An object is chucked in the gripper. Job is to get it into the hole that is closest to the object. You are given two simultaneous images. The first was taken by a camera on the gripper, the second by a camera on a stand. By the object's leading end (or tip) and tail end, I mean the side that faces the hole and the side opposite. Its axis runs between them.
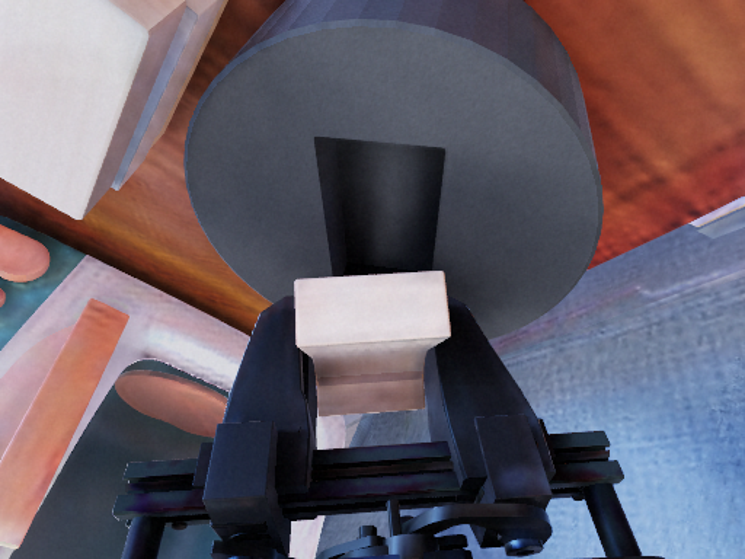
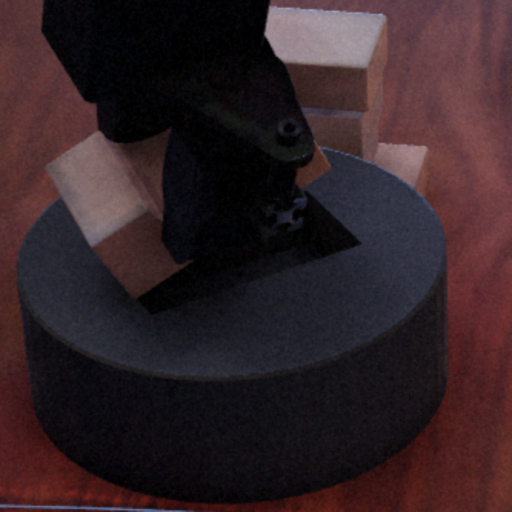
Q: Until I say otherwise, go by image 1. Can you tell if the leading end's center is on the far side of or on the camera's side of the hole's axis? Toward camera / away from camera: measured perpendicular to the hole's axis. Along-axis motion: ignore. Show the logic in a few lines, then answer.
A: Image 1: leading end at (366, 303), hole at (379, 238)
Image 2: leading end at (208, 195), hole at (231, 250)
Let g be the gap along the axis, d the offset away from image 1's camera, and s the offset to the right in image 1
s ≈ 1.0 mm
In image 1 it looks 17.0 mm out along the axis: 0.71 g + 0.7 d = 17.0
In image 2 it looks -4.8 mm across the axis (right is positive): -0.97 d + 0.24 s = -4.8
Solving: g = 18.8 mm, d = 5.2 mm
=> far side

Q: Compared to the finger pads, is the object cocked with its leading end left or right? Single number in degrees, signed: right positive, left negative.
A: -1

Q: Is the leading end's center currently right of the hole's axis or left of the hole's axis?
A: right

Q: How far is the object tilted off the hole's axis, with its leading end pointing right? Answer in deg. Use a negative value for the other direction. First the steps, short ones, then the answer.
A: Leading end at (366, 303)
20 mm back along its center line: (371, 381)
If it were straight, that would be at (349, 370)
The difference has a component of 26.1 px right
At about 4.15 px/mm, that's 26.1 / 4.15 = 6.3 mm
Its tail end leans asin(6.3 / 20) = 18° that way, so its leading end points left
=> -18

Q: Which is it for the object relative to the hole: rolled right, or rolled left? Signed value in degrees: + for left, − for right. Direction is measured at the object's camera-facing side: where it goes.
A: -5

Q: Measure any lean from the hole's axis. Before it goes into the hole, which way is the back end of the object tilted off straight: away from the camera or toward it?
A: The back end is tilted 25° away from the camera.

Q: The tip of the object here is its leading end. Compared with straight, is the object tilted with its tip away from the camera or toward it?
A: It's tilted with its tip toward the camera.

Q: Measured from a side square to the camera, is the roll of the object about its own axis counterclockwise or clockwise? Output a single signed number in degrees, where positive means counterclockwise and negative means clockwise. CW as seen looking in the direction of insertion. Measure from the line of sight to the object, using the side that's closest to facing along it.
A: -2
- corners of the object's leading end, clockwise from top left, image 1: (293, 278), (444, 269), (409, 317), (318, 323)
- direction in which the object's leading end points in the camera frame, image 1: [-0.07, -0.97, 0.24]
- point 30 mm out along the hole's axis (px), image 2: (224, 152)
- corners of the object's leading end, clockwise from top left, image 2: (87, 220), (281, 92), (333, 169), (134, 300)
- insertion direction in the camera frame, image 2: [0.04, 0.83, 0.56]
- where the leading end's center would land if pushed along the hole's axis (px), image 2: (213, 256)
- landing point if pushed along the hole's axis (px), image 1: (379, 251)
